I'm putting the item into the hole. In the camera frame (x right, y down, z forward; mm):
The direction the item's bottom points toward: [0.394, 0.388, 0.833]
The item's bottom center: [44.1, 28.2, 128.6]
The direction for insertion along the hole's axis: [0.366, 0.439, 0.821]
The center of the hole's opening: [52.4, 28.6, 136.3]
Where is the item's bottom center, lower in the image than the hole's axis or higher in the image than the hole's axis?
Lower

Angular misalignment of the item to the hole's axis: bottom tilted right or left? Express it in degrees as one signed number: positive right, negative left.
2

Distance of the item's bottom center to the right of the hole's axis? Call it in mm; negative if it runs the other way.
-5.1

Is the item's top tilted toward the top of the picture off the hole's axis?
No
